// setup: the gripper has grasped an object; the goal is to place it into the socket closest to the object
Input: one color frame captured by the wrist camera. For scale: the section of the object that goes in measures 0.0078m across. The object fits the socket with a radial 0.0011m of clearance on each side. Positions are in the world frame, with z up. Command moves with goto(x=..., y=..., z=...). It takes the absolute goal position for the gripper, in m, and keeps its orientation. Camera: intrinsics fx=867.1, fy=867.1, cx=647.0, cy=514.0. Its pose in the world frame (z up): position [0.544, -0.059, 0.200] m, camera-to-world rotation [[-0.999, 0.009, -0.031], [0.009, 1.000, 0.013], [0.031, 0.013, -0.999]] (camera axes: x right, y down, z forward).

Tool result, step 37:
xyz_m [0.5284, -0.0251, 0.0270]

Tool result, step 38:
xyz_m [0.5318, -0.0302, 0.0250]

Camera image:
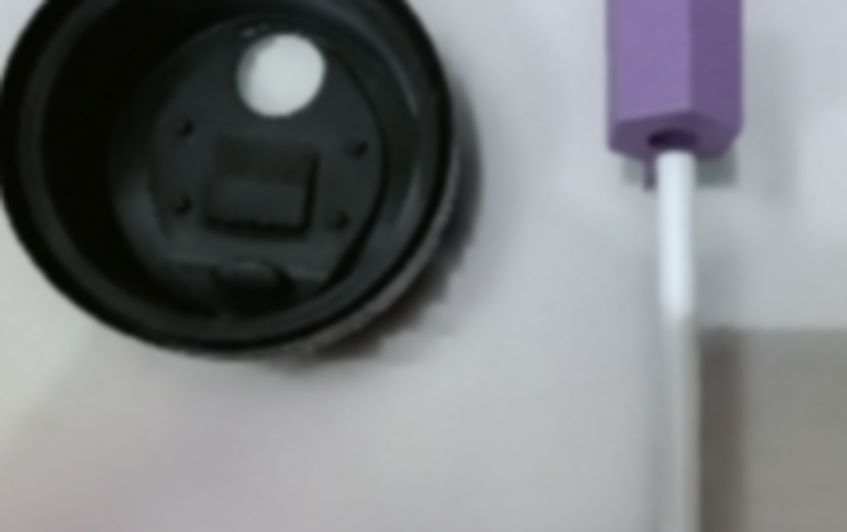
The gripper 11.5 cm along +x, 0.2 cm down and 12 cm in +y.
goto(x=0.6468, y=0.0898, z=0.0230)

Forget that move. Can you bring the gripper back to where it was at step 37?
goto(x=0.5284, y=-0.0251, z=0.0270)
